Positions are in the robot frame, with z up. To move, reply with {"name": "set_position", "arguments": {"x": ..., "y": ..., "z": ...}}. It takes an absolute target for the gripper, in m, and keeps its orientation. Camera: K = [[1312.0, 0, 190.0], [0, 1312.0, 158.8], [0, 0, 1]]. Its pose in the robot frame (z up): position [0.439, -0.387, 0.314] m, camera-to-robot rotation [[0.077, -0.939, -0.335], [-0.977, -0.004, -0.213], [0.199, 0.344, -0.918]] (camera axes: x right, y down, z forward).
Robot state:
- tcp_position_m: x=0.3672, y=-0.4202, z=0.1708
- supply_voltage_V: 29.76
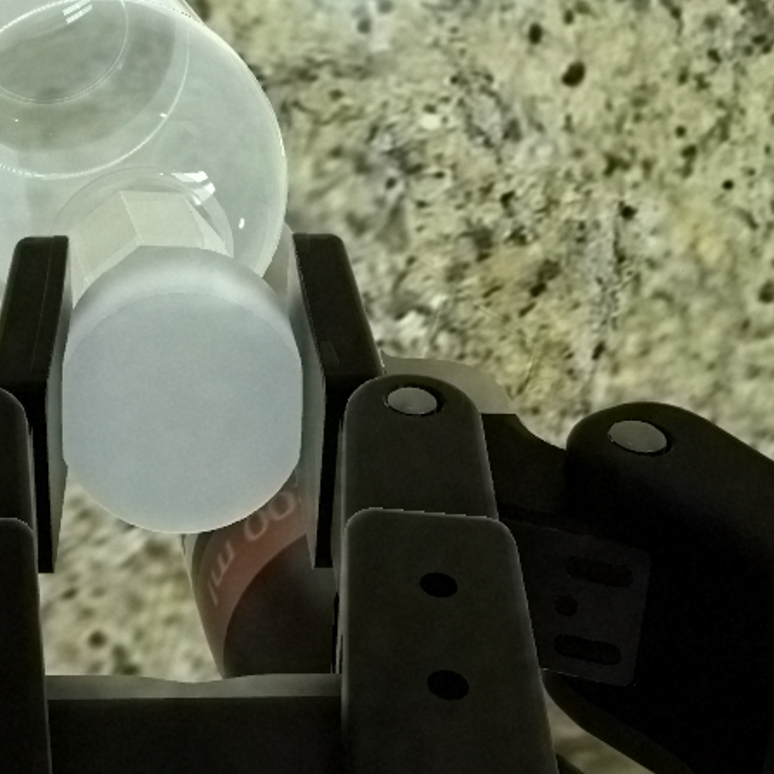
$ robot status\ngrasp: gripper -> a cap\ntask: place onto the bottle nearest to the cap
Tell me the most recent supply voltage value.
29.76 V
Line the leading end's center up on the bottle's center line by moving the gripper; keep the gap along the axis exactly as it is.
{"name": "set_position", "arguments": {"x": 0.3654, "y": -0.4212, "z": 0.1708}}
